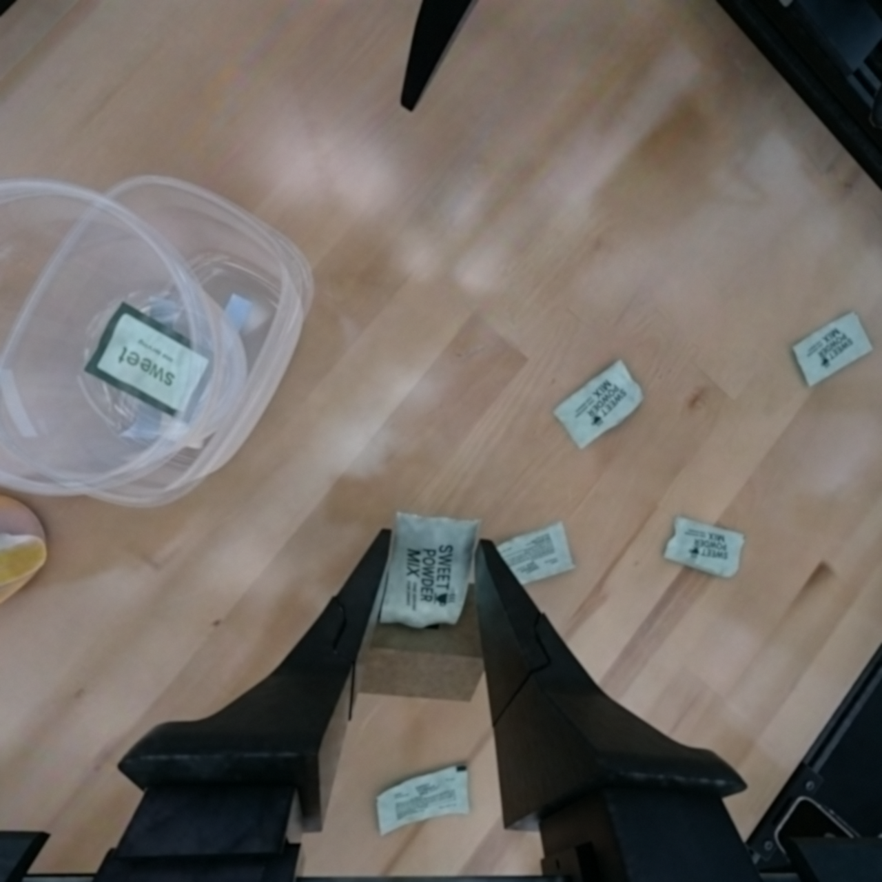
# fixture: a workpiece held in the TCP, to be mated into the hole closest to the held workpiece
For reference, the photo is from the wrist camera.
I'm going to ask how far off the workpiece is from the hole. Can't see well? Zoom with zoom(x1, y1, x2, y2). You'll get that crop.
zoom(320, 480, 540, 700)
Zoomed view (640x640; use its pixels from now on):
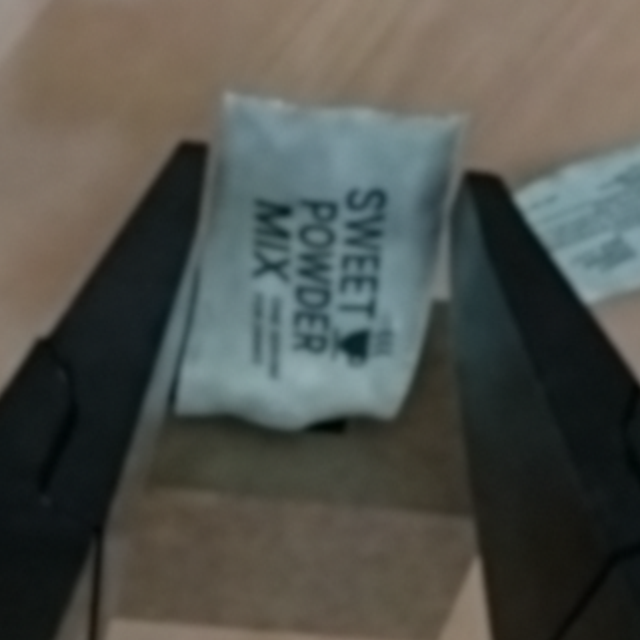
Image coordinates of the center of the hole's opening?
(247, 402)
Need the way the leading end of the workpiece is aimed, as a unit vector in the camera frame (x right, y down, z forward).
[-0.17, 0.89, 0.41]
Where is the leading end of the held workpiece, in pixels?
(284, 419)
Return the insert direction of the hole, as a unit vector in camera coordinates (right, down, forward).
[-0.20, 0.88, 0.43]
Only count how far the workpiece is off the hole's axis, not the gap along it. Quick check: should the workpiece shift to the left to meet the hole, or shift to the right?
It should shift to the left.
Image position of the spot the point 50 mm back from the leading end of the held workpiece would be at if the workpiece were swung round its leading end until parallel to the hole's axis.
(349, 172)
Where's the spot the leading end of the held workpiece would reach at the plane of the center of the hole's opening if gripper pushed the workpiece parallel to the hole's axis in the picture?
(283, 425)
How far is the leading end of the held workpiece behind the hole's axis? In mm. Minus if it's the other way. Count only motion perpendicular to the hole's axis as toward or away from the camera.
-2.0
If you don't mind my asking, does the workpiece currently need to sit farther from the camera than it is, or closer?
farther
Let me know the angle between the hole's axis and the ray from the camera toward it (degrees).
34.9°
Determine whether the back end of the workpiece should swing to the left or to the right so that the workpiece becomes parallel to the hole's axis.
Right
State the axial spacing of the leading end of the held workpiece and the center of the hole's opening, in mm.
1.4 mm
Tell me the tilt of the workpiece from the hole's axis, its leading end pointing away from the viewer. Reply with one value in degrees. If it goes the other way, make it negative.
-0.9
